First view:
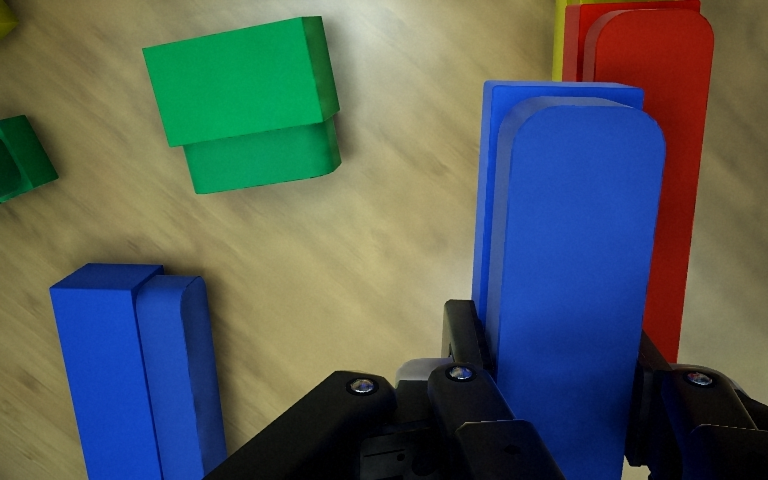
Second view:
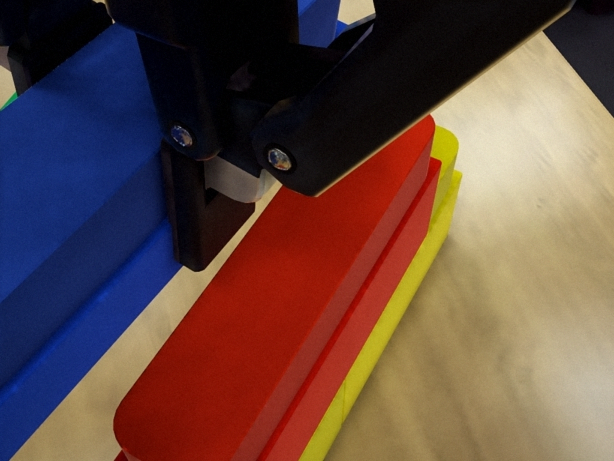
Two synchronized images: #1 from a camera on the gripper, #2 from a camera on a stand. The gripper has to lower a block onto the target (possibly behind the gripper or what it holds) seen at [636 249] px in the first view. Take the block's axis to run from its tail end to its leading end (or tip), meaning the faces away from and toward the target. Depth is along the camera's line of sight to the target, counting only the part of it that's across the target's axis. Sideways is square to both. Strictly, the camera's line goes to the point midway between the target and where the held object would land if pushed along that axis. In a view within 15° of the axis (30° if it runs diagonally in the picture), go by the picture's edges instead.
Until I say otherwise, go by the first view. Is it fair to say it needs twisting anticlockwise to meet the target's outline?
Yes

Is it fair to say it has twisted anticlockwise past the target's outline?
No

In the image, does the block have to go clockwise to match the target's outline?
No.

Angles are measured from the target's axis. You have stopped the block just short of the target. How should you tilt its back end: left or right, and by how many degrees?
Left, 6.3°

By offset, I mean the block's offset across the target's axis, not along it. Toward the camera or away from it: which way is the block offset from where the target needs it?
Away

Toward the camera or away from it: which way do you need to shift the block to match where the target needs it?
Toward

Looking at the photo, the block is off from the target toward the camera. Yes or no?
No

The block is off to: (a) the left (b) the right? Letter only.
a
